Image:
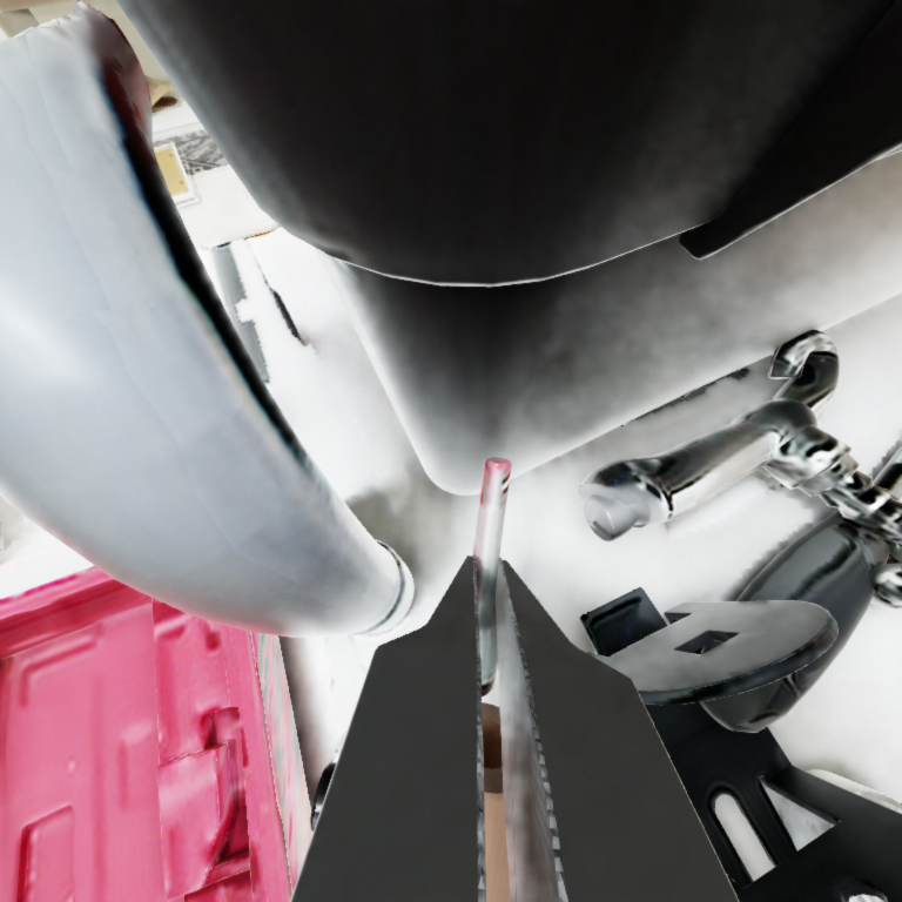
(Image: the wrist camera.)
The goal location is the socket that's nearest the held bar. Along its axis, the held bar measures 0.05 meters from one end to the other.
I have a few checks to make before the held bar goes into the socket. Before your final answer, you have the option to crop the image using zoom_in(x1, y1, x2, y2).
zoom_in(330, 440, 700, 810)
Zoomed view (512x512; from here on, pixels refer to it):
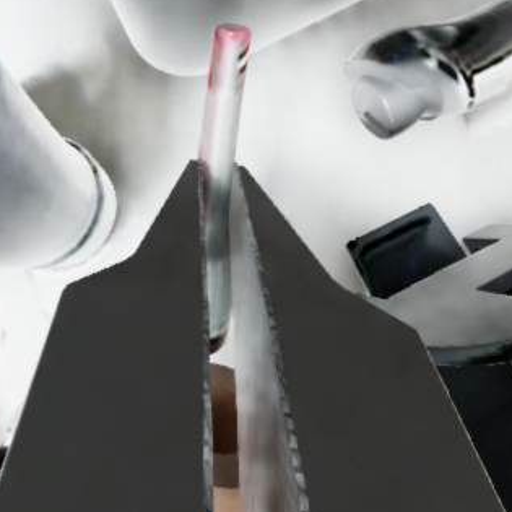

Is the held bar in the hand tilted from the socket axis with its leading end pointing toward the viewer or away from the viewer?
away

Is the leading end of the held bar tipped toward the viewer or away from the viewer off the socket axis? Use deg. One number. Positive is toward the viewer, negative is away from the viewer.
-4.0

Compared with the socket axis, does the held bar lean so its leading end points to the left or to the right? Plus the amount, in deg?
0.0°

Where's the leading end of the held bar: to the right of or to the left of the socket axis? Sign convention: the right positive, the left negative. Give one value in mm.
-4.2

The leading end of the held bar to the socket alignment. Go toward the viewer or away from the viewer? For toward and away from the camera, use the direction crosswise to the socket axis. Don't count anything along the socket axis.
toward

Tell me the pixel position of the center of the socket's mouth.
(214, 416)

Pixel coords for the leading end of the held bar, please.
(197, 334)

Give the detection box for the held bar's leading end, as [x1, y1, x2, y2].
[167, 312, 226, 360]

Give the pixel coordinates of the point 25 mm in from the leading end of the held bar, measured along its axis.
(216, 187)

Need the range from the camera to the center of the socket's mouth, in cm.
8.8 cm

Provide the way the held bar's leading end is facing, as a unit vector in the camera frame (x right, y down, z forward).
[-0.11, 0.99, 0.13]

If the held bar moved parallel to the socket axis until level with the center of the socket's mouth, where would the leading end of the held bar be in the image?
(193, 356)

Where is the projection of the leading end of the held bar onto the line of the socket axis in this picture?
(218, 390)
